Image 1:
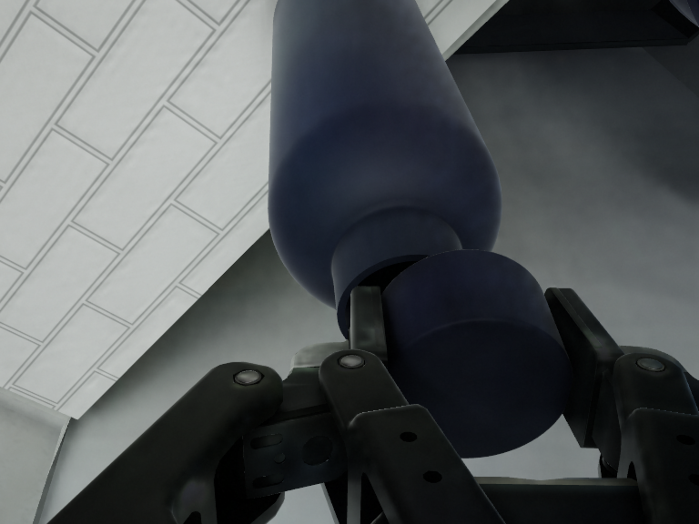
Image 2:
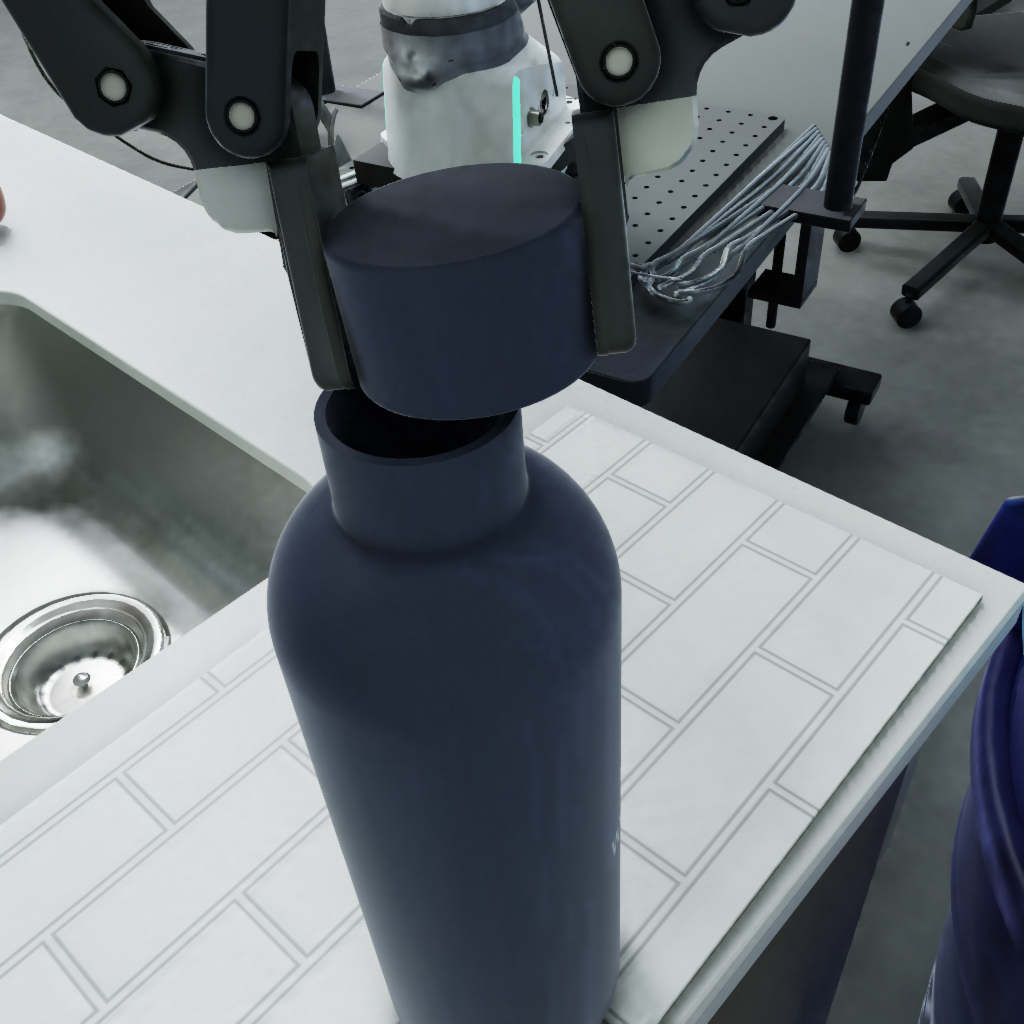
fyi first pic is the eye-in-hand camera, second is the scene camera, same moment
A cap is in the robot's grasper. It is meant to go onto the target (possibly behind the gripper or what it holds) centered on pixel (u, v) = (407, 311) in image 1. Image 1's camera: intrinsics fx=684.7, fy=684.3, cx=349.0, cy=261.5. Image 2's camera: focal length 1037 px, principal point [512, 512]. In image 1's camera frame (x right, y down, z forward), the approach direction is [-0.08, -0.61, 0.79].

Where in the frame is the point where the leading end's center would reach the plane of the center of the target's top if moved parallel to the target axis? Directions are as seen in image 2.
[482, 388]

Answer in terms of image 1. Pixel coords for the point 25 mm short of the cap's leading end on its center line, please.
[474, 391]

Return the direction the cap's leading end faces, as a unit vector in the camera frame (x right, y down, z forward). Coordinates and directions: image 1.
[0.00, -0.56, 0.83]

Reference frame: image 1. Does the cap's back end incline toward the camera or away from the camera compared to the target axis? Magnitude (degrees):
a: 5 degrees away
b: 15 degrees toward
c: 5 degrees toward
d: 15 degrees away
c

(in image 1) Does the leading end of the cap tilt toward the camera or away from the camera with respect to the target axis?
away

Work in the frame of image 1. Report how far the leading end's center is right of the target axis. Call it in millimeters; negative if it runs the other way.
12.0

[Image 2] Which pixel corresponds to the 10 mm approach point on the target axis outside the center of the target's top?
[409, 353]

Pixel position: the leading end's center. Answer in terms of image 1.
[458, 319]

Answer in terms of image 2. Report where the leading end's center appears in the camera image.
[479, 355]

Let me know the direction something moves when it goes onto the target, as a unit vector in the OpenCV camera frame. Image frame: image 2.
[0.07, 0.75, 0.66]

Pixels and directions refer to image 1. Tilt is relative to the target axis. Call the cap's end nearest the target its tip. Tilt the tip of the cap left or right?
Left

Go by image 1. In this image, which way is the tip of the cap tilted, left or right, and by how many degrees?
Right, 3 degrees

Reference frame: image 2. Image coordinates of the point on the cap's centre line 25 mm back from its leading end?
[453, 218]

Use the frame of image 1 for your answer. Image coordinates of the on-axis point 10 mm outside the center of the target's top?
[413, 338]

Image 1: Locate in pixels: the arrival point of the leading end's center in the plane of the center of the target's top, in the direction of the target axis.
[453, 300]

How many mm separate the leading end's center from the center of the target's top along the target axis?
7.0 mm

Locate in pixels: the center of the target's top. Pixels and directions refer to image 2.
[417, 401]
